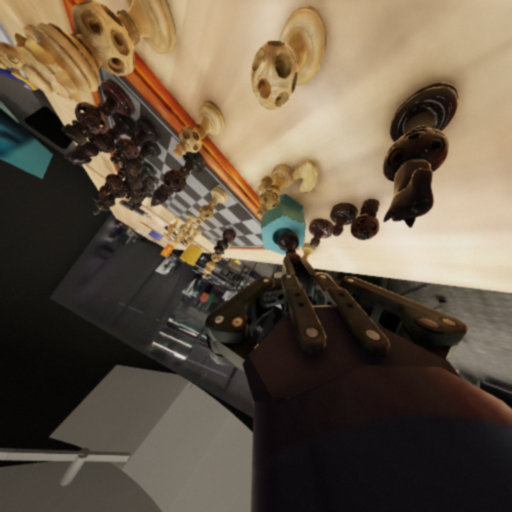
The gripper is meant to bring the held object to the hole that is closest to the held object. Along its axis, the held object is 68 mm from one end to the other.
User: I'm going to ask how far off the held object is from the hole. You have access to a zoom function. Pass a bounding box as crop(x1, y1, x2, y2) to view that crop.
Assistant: crop(230, 210, 330, 310)
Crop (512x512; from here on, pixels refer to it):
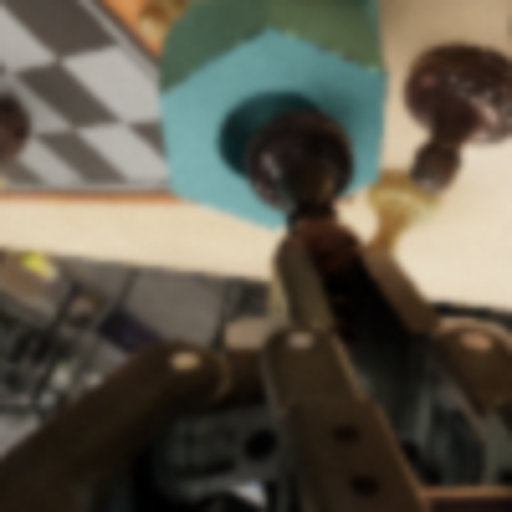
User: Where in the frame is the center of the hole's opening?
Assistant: (272, 139)
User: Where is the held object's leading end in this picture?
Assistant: (297, 154)
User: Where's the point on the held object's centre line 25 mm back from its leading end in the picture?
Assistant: (309, 214)
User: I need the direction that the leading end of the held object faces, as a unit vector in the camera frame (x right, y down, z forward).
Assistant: [0.04, -0.65, 0.76]
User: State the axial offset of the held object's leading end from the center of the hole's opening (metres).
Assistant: 0.002
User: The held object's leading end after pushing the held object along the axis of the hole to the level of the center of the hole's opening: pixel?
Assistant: (296, 149)
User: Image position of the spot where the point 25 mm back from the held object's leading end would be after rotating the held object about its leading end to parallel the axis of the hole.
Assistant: (308, 216)
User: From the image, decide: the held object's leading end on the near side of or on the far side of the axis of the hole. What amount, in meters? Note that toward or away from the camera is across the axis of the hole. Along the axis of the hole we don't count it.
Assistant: 0.004 m to the far side
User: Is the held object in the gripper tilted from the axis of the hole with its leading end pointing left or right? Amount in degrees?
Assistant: 1 degree left
